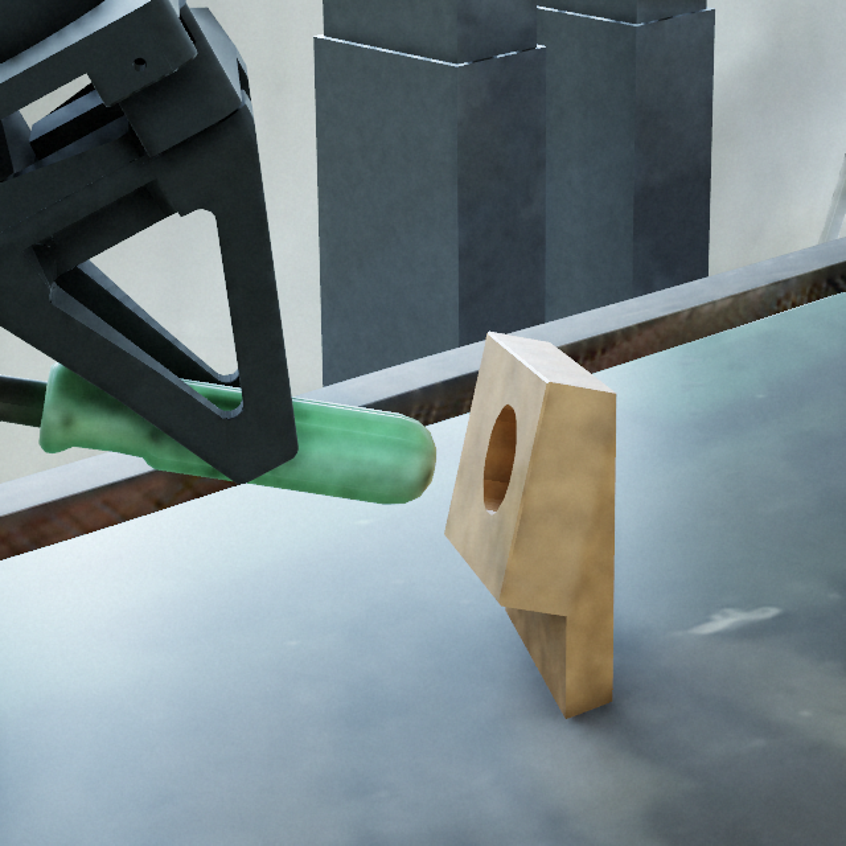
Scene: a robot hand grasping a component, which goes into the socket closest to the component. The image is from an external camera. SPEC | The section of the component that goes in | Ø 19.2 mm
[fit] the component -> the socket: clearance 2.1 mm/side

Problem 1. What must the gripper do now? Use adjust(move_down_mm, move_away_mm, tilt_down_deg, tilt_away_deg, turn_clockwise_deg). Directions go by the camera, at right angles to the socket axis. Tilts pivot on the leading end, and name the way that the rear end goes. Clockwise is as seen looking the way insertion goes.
adjust(-3.6, -0.8, -1, -4, 0)

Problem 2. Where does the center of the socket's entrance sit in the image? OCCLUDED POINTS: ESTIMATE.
[499, 459]

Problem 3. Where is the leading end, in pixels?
[434, 465]

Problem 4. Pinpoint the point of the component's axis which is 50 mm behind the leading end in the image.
[201, 429]

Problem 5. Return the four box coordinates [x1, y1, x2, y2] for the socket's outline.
[483, 404, 516, 514]

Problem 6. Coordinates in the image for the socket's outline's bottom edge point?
[490, 514]

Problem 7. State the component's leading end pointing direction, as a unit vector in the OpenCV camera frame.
[0.98, 0.16, 0.16]

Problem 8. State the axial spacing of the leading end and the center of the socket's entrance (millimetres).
13.7 mm

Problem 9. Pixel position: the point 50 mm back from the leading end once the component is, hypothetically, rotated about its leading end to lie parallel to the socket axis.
[203, 427]

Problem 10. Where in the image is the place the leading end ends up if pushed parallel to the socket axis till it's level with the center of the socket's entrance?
[495, 476]

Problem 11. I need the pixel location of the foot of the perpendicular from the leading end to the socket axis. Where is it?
[438, 449]
